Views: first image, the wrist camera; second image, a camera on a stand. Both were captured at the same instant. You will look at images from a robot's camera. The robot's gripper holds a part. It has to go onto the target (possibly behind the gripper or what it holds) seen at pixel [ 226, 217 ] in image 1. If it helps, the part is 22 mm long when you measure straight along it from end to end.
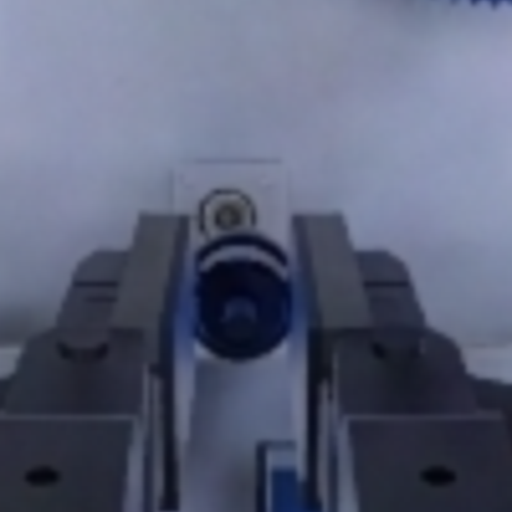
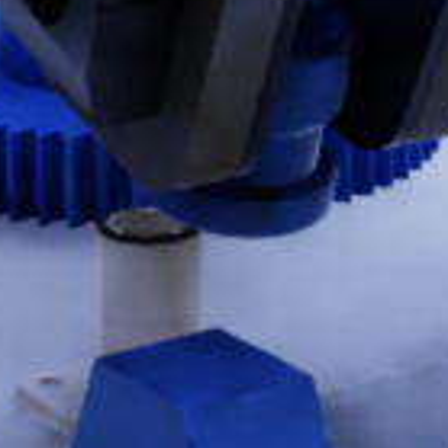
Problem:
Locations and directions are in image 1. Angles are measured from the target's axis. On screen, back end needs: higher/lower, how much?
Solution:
Higher, 13°
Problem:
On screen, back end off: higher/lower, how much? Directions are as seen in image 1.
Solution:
Lower, 13°
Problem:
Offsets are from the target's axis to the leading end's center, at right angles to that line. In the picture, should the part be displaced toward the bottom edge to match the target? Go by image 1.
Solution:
No
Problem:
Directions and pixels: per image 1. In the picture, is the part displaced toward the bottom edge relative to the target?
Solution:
Yes
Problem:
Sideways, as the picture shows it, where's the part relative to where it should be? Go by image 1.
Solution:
Too far right
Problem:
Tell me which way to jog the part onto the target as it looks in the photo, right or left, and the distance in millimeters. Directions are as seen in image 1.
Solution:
Left, 2.1 millimeters
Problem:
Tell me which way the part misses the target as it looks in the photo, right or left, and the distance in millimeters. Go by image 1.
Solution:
Right, 2.1 millimeters
